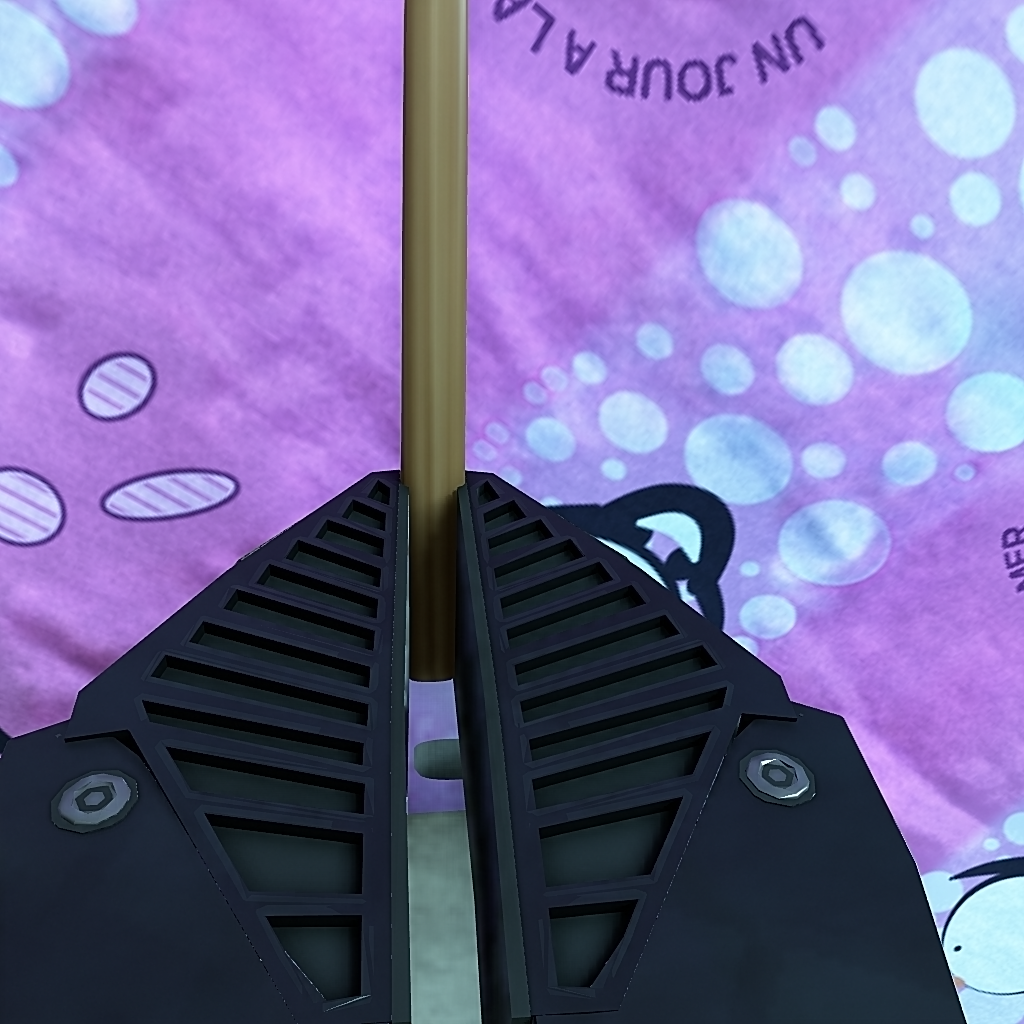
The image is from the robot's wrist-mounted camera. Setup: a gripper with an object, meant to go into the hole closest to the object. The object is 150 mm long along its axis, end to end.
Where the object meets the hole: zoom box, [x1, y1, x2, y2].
[200, 480, 610, 890]
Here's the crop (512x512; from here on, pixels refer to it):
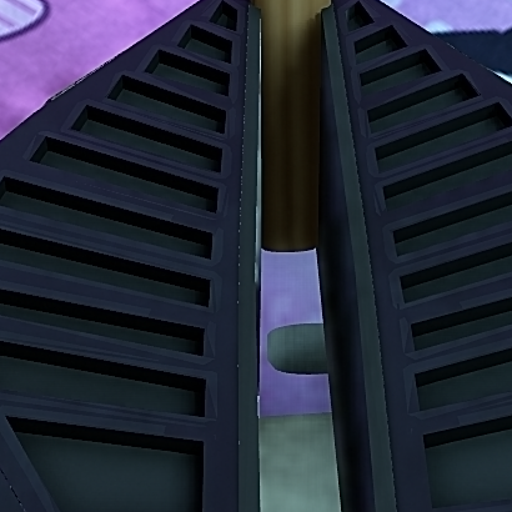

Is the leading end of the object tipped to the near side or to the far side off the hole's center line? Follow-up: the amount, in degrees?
Near side, 4.2°

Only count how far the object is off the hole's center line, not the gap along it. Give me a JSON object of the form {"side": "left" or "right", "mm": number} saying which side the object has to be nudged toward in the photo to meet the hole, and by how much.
{"side": "right", "mm": 3}

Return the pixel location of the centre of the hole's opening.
(316, 347)

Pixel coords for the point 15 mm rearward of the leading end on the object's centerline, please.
(289, 105)

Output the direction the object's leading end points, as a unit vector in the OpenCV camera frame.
[-0.04, 0.93, 0.36]

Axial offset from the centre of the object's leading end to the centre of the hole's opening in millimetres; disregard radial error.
13 mm

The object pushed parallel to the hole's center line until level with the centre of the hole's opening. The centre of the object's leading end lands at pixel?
(288, 345)

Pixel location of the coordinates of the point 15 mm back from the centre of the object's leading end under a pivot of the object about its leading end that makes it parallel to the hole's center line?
(289, 111)
